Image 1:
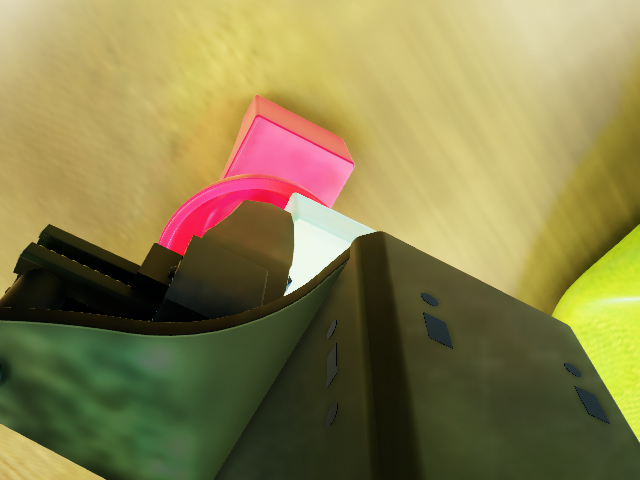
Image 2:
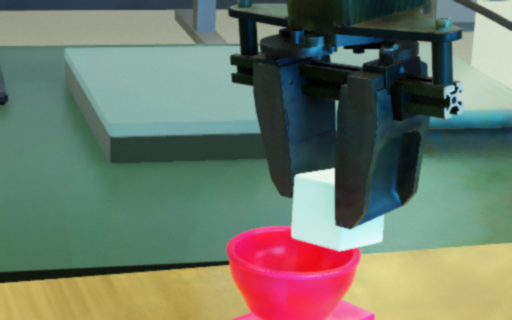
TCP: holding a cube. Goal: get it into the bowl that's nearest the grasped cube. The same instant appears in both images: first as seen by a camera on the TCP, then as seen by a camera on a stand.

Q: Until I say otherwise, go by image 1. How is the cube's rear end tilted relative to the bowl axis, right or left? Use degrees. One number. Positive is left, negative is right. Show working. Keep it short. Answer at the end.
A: Leading end at [315, 256]
10 mm back along its center line: [317, 270]
If it were straight, that would be at [319, 276]
The difference has a component of 1.0 px left
At about 4.6 px/mm, that's 1.0 / 4.6 = 0.2 mm
Its rear end leans asin(0.2 / 10) = 1° that way, so its leading end points right
Answer: +1
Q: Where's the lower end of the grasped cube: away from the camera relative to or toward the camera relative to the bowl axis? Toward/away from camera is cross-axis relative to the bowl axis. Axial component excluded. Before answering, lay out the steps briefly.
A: Image 1: leading end at [315, 256], bowl at [255, 274]
Image 2: leading end at [336, 240], bowl at [293, 249]
Let g be the gap along the axis, d the offset away from image 1's camera, and s the offset to the right in image 1
s ≈ 14.3 mm
In image 1 it looks -3.7 mm out along the axis: 0.44 g + 0.89 d - 0.09 s = -3.7
In image 2 it looks 3.8 mm out along the axis: 0.93 g - 0.36 d - 0.06 s = 3.8
Solving: g = 3.3 mm, d = -4.4 mm
Answer: toward
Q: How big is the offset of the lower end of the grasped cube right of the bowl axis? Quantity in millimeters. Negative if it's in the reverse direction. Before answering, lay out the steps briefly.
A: Leading end at [315, 256], bowl at [255, 274]
Gap along the axis ≈ 3.4 mm
Pushed straight in, it lands at [314, 250]
Its miss has a component of 60.9 px right
Scale that way ≈ 4.25 px/mm
Offset = 60.9 / 4.25 = 14.3 mm
Answer: +14.3
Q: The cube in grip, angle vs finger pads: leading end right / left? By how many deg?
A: 0°
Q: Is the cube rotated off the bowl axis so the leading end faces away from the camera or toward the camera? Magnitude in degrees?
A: away, 7°
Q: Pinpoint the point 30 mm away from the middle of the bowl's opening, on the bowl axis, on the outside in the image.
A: [256, 341]
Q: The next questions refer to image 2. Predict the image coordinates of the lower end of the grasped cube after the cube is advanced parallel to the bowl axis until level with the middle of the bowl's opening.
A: [336, 249]
